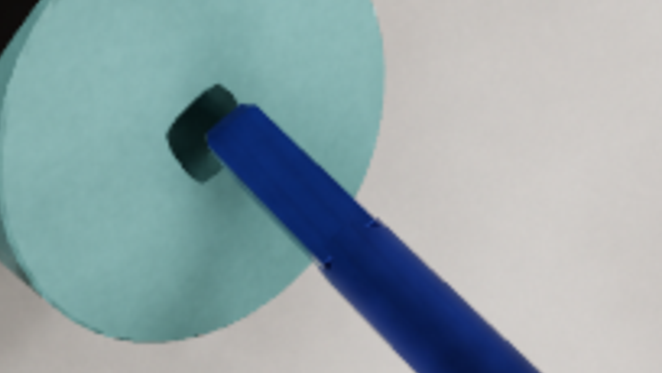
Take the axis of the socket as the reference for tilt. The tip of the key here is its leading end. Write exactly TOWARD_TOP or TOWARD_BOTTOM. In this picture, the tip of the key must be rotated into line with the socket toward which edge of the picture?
TOWARD_BOTTOM

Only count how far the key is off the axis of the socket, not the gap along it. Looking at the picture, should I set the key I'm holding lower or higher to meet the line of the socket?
lower
